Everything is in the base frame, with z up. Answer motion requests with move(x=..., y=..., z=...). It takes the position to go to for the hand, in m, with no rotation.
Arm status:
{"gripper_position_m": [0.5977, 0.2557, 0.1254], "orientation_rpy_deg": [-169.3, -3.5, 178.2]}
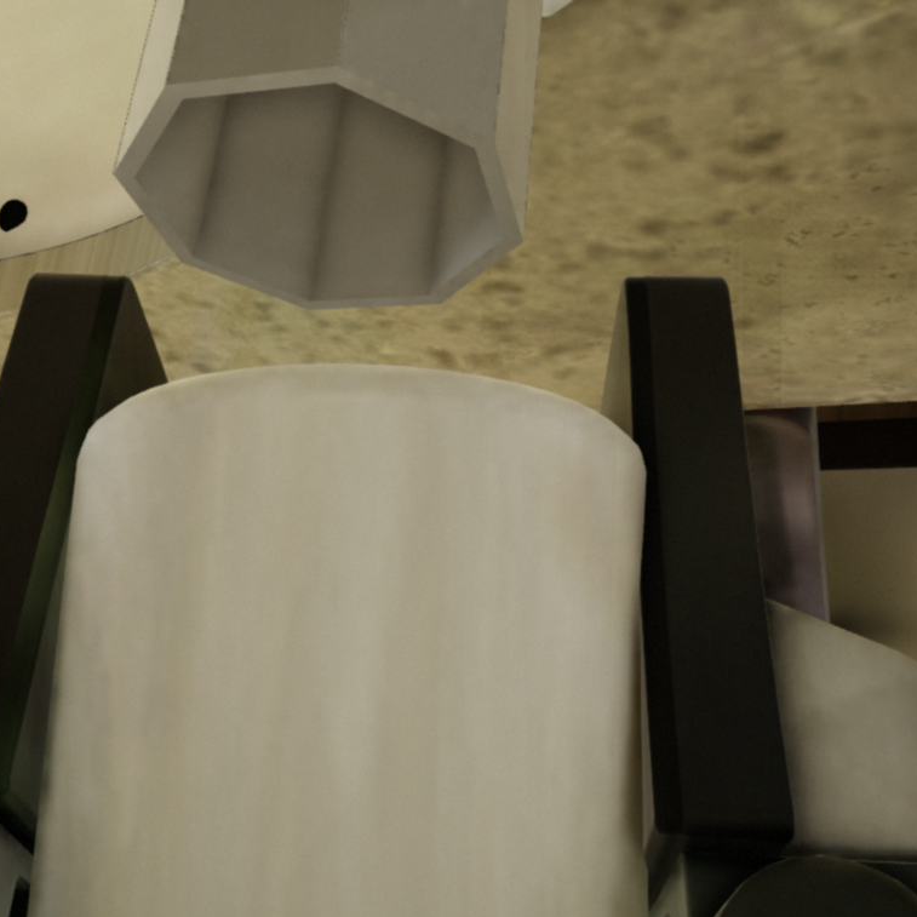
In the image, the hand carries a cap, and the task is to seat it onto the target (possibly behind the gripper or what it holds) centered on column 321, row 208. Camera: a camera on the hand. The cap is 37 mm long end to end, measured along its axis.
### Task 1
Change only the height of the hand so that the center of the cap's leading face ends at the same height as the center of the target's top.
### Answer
move(x=0.5977, y=0.2557, z=0.1059)
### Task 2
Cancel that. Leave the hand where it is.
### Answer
move(x=0.5977, y=0.2557, z=0.1254)
